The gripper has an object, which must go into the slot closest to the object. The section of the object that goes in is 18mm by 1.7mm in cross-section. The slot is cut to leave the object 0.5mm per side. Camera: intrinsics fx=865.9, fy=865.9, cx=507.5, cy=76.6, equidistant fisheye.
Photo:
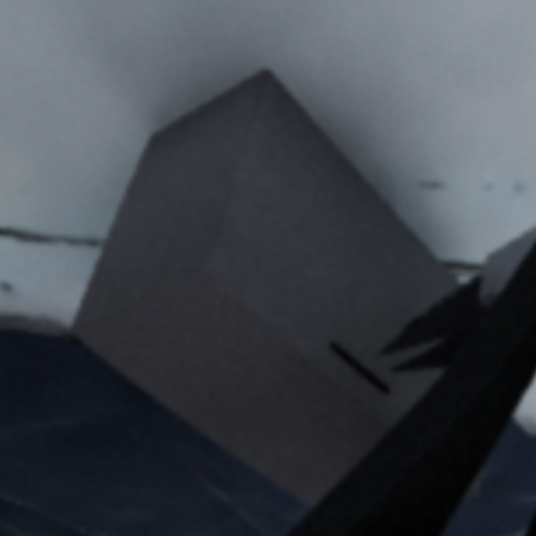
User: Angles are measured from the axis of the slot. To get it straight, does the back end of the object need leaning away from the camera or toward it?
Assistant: Away from the camera
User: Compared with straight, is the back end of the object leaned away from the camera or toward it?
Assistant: Toward the camera
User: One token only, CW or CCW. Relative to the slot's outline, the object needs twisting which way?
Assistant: CCW
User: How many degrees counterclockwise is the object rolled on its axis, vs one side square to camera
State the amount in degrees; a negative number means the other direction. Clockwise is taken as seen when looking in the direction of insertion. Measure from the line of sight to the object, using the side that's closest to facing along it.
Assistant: 35
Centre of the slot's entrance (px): (360,369)
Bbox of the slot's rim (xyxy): [330, 339, 389, 396]
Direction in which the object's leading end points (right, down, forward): [-0.81, 0.45, 0.38]
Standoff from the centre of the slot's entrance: 4.9 mm
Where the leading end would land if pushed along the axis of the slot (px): (361,371)
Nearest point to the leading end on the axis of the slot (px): (381,361)
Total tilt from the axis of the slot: 9 degrees
